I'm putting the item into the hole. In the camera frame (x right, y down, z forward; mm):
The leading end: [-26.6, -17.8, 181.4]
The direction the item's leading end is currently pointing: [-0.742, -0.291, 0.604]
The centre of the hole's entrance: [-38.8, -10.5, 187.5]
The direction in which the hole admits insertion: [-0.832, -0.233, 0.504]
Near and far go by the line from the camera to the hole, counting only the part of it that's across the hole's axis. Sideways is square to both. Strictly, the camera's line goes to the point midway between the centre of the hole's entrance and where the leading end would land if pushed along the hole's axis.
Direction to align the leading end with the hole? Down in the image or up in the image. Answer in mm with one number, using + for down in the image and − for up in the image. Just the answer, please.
+10
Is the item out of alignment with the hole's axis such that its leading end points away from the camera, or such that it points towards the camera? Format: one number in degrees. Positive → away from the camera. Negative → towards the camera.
+7
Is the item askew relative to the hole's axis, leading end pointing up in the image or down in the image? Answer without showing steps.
Up
